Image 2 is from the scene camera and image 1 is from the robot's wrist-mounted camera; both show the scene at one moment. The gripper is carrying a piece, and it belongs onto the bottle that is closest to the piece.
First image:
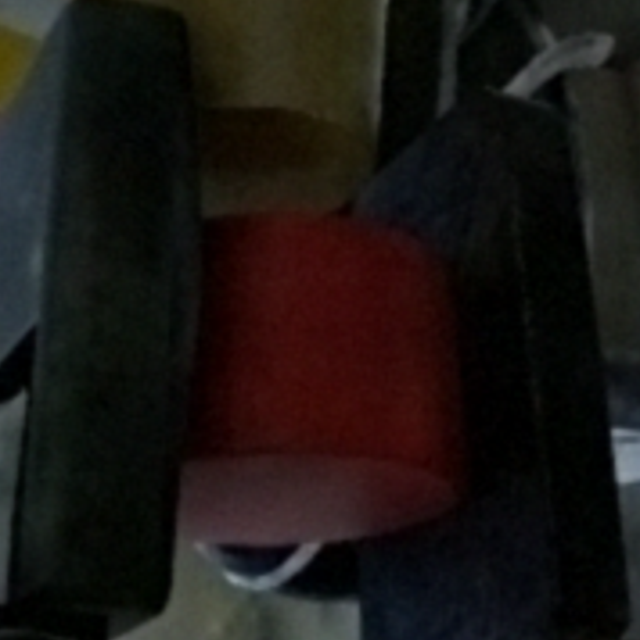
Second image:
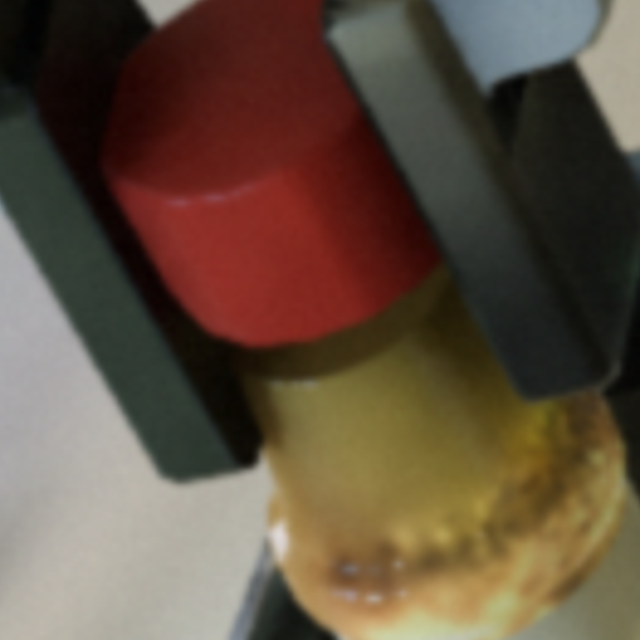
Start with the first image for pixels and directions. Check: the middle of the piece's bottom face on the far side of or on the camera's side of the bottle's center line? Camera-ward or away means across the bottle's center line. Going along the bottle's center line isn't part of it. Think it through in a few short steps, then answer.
The first image: leading end at (267, 289), bottle at (237, 174)
The second image: leading end at (329, 228), bottle at (337, 292)
Let g be the gap along the axis, d the offset away from the first image's camera, and s the offset to the right in the first image
s ≈ 1.8 mm
In the first image it looks 7.5 mm out along the axis: 0.89 g + 0.45 d = 7.5
In the second image it looks 4.2 mm out along the axis: 0.81 g - 0.59 d - 0.02 s = 4.2
Solving: g = 7.1 mm, d = 2.6 mm
=> Far side
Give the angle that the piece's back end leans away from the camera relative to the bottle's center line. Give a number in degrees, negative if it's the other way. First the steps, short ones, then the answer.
If it were straight, the piece would be seen about 68° from end-on
It's seen about 67° from end-on
Its back end leans 68 - 67 = 1° towards the camera, so its leading end points away from the camera
=> -1
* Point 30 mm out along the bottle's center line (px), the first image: (244, 632)
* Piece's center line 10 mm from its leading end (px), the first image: (269, 435)
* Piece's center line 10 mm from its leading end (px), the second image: (272, 125)
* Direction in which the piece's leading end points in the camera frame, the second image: [0.39, 0.70, 0.60]
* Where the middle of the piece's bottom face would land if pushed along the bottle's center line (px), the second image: (369, 300)
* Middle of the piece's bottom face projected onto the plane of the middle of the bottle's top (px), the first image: (264, 191)
